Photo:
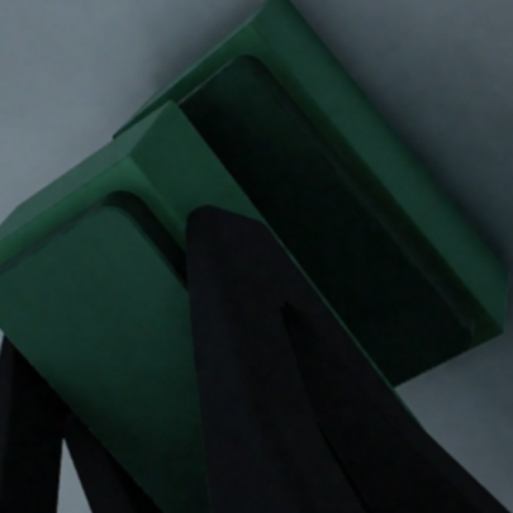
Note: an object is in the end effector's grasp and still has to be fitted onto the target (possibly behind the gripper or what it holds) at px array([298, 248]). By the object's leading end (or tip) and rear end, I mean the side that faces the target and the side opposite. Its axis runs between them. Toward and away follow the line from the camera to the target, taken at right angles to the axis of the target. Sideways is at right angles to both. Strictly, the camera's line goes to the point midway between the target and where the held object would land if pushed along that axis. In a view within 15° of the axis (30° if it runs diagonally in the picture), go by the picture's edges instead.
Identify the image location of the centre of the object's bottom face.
[222, 319]

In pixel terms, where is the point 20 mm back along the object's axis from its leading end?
[189, 400]

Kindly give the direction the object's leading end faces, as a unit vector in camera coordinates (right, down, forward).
[0.24, -0.48, 0.85]

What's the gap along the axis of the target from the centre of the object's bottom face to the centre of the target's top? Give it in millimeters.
13.6 mm

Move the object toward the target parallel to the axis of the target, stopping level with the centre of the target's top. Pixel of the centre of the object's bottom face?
[246, 274]

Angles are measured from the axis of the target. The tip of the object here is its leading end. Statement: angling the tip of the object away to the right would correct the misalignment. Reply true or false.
true

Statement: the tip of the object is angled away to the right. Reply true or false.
false

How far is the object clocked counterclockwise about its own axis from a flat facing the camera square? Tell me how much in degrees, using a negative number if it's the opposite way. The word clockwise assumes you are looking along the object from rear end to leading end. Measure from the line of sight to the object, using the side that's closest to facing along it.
-34

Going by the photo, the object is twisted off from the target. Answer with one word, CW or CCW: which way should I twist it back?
CCW

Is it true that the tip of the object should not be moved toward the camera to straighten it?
No

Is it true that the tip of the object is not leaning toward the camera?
Yes

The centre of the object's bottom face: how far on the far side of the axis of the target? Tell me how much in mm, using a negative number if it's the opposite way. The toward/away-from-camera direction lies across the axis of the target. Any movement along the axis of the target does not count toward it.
8.8

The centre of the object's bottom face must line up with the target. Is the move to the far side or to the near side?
near side
